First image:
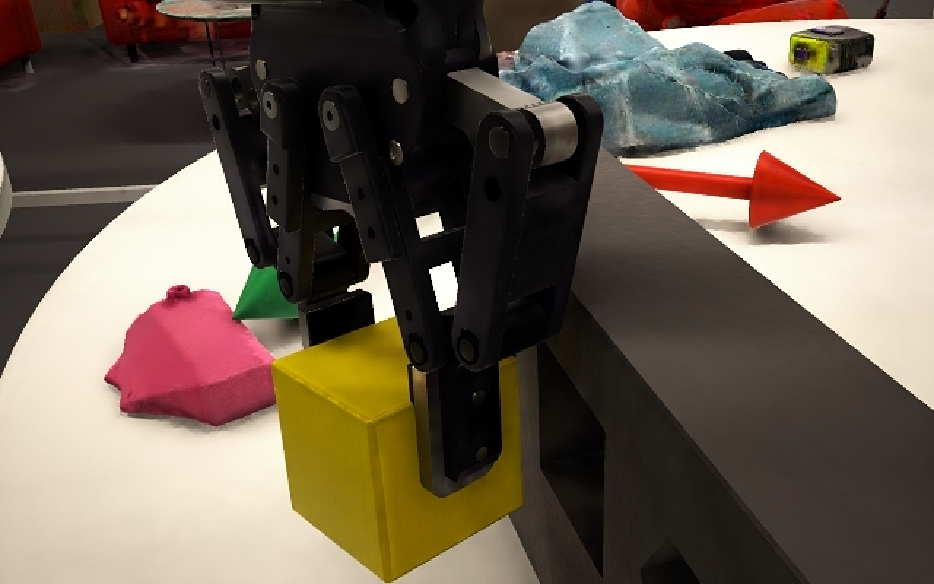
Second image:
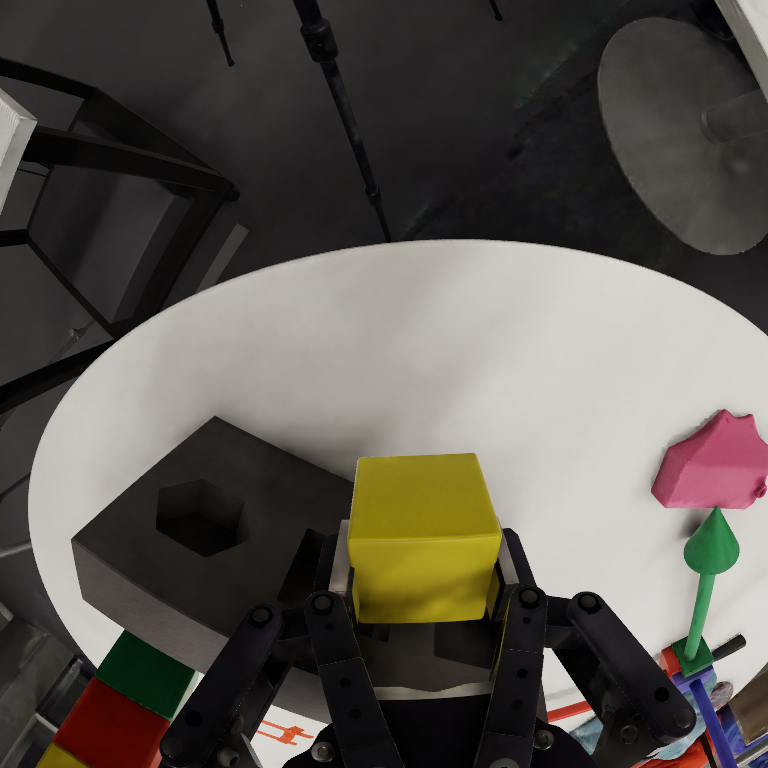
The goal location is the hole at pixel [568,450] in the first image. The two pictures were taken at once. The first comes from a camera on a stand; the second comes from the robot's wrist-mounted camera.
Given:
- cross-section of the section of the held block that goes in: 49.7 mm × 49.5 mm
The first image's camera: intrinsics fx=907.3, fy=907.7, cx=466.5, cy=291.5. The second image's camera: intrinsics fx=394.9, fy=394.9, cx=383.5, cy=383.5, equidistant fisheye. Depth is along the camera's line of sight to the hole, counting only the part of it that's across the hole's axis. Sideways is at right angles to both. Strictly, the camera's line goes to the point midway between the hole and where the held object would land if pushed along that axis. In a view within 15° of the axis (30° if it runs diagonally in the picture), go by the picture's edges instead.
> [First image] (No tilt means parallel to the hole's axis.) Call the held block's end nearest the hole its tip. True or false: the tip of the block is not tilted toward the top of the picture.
False
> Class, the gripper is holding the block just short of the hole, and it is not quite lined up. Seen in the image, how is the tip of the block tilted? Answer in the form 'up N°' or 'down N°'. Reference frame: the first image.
up 11.5°
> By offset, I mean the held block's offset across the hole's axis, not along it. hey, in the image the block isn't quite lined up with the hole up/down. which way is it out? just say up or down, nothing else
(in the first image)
up
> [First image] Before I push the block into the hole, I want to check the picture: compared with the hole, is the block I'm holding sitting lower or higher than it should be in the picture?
higher
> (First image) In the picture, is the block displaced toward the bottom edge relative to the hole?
No
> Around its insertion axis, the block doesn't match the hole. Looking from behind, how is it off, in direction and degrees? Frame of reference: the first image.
Counter-clockwise by 6.2°
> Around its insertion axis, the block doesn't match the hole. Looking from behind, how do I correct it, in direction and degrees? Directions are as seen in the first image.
Clockwise by 6.2°
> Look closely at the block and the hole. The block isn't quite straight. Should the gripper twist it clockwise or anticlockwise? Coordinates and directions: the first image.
clockwise
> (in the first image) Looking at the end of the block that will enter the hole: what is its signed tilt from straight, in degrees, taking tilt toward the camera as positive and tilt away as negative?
-23.1°
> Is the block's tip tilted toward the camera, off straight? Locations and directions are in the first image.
No.
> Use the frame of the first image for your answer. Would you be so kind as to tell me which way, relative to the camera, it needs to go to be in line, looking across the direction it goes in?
Toward the camera
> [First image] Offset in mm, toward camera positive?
-20.1 mm
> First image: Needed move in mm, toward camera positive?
20.1 mm
